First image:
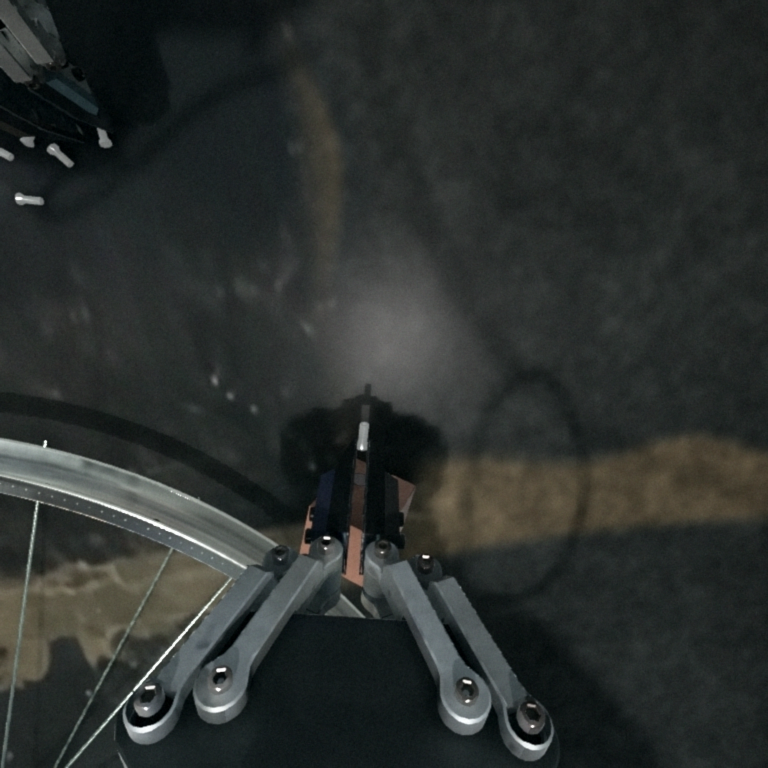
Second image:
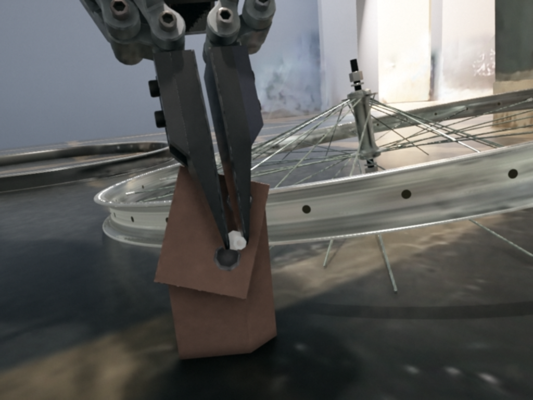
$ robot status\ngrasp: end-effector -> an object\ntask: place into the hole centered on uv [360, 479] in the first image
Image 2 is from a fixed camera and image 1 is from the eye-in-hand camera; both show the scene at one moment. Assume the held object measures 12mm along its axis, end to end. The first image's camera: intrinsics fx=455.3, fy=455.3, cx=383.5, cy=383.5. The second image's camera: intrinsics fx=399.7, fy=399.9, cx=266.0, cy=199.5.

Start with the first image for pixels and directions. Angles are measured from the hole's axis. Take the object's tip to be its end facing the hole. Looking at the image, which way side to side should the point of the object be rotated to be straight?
Left

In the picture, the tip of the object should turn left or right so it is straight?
left

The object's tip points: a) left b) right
b

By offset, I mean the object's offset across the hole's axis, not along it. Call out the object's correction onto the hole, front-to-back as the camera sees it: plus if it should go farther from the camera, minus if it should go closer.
+7.3 mm

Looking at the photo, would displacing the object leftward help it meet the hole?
No

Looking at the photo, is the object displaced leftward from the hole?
Yes

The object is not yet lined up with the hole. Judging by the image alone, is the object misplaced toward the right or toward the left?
Toward the left
